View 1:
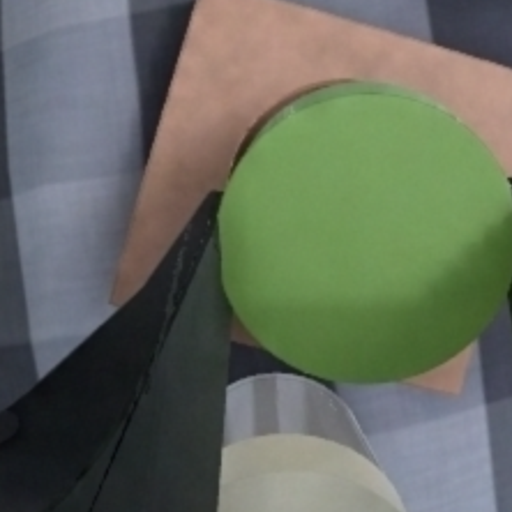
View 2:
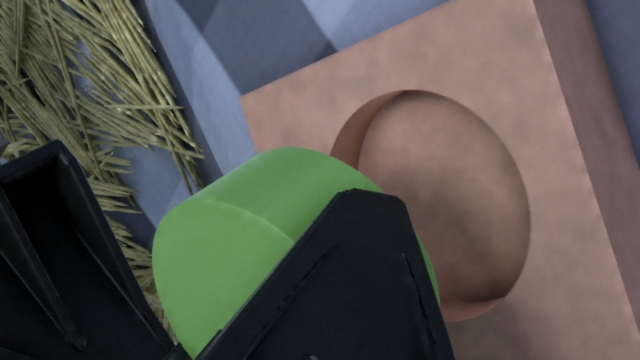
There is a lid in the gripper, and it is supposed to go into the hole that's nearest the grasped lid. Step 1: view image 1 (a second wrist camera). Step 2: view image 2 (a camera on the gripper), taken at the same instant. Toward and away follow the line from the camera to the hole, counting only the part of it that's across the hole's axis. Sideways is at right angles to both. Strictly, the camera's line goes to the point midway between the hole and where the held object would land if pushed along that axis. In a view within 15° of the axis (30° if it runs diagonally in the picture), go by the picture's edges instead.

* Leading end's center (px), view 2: (325, 264)
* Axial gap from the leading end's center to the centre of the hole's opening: 34.2 mm

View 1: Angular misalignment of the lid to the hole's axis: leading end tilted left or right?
Right

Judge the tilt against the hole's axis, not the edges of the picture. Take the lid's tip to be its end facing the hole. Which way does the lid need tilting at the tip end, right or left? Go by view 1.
Left
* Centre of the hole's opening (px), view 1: (344, 196)
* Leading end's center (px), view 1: (364, 214)
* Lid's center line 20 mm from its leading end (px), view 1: (368, 244)

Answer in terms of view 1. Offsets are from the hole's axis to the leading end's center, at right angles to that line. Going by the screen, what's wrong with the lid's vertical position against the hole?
It's low
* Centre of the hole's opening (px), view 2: (418, 208)
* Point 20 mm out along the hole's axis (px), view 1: (355, 199)
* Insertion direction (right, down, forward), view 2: [0.64, -0.23, 0.73]
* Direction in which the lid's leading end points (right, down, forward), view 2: [0.59, -0.44, 0.68]

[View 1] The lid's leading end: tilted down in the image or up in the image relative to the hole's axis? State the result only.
Up

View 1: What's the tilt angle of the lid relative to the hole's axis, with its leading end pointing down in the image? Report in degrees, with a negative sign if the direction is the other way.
-11
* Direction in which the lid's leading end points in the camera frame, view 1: [0.06, -0.10, 0.99]
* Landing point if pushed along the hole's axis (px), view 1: (343, 206)
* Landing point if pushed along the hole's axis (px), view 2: (422, 217)

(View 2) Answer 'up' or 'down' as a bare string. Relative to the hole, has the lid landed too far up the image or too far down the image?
down

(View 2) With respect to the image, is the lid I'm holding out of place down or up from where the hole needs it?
down

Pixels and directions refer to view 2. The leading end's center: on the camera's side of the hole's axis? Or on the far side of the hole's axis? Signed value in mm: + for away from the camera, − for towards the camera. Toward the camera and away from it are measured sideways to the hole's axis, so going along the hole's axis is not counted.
0.0
